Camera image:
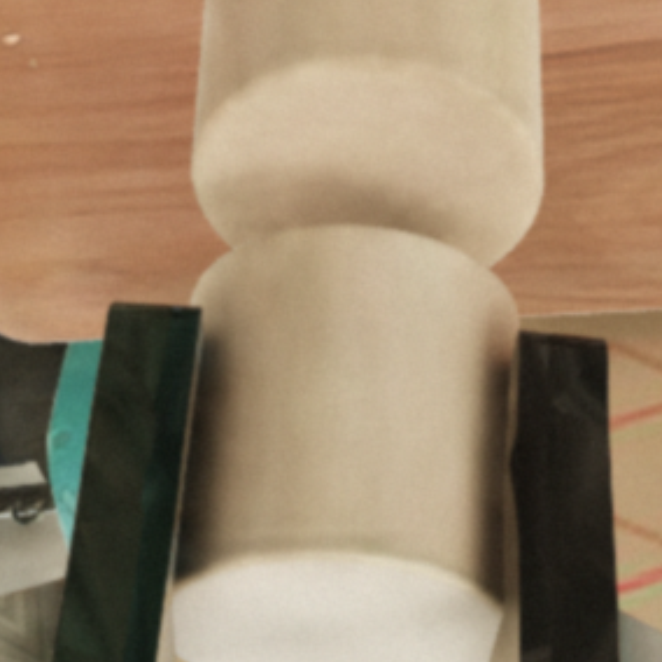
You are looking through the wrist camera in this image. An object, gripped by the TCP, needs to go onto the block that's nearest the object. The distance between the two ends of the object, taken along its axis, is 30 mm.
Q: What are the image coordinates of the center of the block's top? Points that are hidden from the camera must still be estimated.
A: (367, 188)

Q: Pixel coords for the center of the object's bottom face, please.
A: (354, 316)

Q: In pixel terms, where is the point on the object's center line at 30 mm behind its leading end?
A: (333, 634)

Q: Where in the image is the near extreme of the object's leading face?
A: (360, 219)

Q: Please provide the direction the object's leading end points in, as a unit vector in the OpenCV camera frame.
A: [0.04, -0.83, 0.56]

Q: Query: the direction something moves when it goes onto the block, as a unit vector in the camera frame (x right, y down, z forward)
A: [0.03, -0.77, 0.63]

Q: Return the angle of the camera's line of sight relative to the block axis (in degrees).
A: 48 deg

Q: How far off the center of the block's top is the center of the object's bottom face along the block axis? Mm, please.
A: 9.7 mm

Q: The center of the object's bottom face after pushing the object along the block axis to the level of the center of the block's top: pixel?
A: (360, 233)

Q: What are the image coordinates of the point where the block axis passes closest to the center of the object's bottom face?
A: (362, 272)

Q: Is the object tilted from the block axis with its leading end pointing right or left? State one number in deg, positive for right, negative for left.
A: 0

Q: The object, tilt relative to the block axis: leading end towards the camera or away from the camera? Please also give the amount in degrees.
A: Towards, 5 deg

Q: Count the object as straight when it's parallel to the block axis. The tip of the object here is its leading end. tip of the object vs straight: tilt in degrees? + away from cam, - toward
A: -5°

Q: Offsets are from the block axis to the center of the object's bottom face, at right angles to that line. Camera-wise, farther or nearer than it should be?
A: Farther
